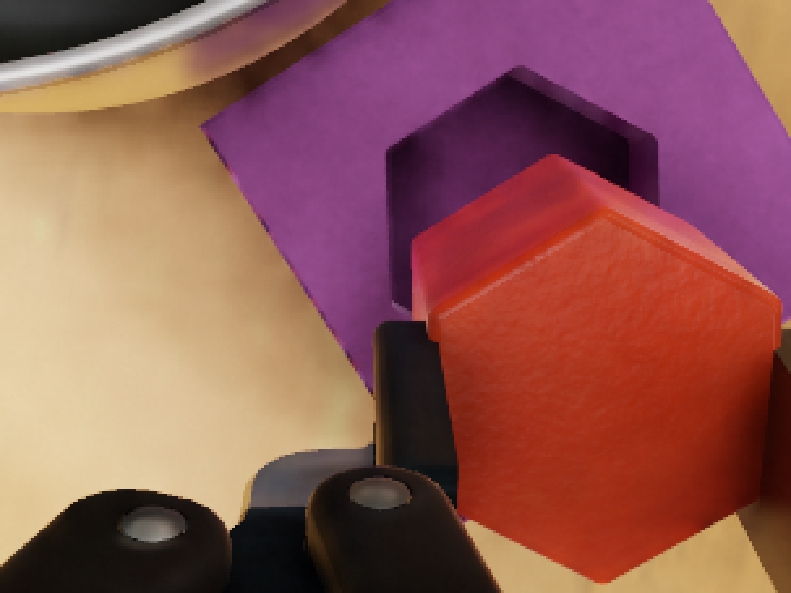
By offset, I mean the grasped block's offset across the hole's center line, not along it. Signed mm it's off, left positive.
-2.2 mm
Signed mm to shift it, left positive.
2.2 mm
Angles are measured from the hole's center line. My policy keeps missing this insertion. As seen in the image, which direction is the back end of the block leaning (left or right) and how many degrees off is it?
Left, 2 degrees
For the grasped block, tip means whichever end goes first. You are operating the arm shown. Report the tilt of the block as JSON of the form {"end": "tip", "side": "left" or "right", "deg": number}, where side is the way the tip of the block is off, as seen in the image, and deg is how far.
{"end": "tip", "side": "right", "deg": 2}
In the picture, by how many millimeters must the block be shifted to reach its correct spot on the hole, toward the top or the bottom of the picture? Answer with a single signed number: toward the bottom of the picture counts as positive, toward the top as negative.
-11.1 mm
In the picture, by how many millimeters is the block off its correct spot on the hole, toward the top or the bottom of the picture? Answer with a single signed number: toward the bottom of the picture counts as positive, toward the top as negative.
+11.1 mm
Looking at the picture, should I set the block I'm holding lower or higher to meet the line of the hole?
higher
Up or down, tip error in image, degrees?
Up 9°
